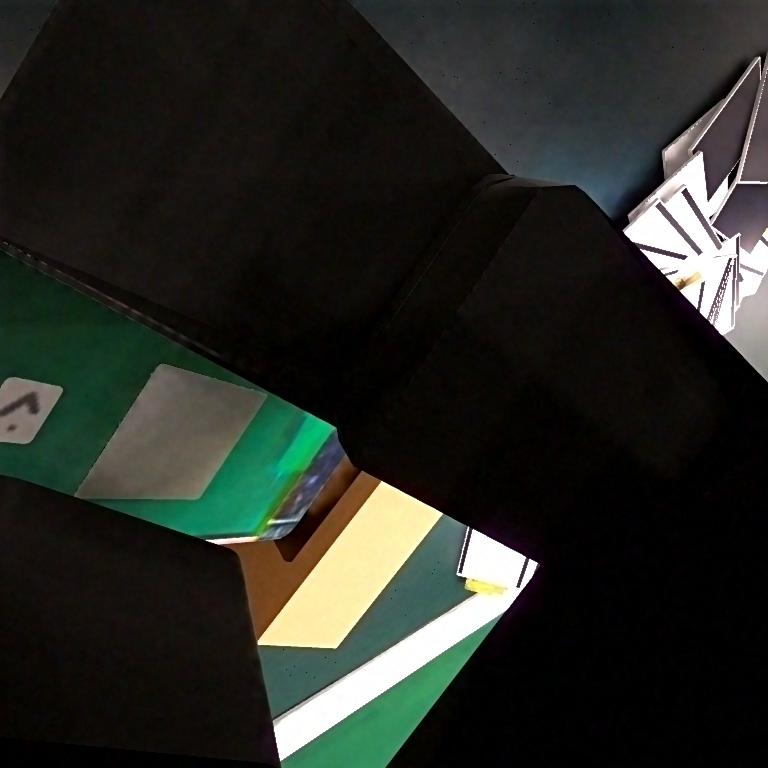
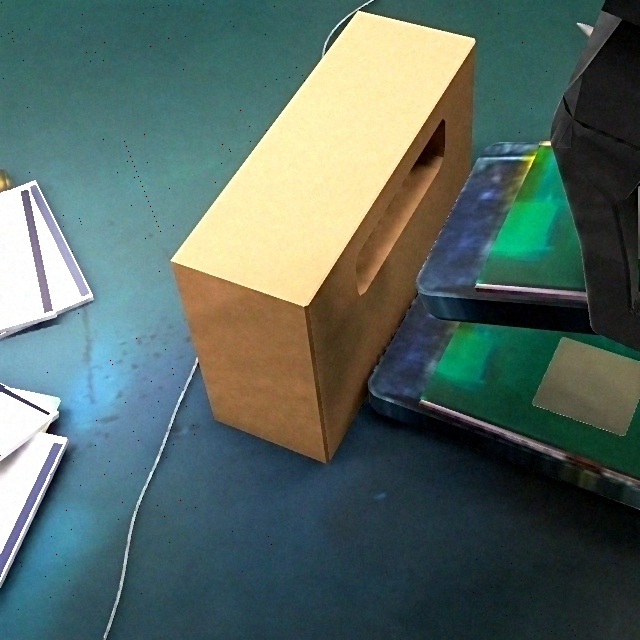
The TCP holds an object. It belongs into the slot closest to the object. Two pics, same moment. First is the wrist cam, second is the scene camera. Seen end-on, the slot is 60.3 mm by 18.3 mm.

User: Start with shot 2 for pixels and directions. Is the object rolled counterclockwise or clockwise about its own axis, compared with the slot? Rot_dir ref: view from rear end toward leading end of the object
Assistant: Counterclockwise
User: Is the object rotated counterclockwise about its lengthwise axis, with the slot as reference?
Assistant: Yes
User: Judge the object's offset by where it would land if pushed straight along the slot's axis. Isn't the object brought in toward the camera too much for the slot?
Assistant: Yes
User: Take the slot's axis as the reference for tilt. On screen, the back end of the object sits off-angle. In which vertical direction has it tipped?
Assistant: Up
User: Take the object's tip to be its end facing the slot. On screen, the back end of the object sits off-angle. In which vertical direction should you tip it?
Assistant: Down
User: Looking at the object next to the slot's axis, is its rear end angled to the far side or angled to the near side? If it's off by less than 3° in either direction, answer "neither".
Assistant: Near side
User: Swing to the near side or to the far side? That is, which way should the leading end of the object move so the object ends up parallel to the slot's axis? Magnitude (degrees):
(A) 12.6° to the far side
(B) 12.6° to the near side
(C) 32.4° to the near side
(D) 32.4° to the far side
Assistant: B
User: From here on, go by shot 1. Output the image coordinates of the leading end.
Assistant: (328, 451)
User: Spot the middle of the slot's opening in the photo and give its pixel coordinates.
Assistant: (329, 479)
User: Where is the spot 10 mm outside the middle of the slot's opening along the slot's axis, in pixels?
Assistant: (309, 471)
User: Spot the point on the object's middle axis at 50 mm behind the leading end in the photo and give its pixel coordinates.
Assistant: (202, 427)
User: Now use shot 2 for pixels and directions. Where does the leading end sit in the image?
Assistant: (454, 227)
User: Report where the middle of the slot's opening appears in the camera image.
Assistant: (403, 205)
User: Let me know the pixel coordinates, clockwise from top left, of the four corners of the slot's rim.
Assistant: (445, 113), (444, 160), (358, 303), (355, 258)
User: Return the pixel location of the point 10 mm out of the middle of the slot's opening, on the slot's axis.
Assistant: (436, 215)
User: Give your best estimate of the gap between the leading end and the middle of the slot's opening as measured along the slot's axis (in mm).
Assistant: 20.7 mm
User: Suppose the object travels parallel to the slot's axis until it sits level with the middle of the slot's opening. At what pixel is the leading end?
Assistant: (381, 205)
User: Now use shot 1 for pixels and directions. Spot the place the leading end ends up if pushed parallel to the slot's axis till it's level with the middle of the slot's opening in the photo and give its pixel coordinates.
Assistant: (372, 470)
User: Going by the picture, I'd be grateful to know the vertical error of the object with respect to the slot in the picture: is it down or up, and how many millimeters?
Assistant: Up, 7.9 mm
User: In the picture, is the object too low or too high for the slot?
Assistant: It's too high in the picture.
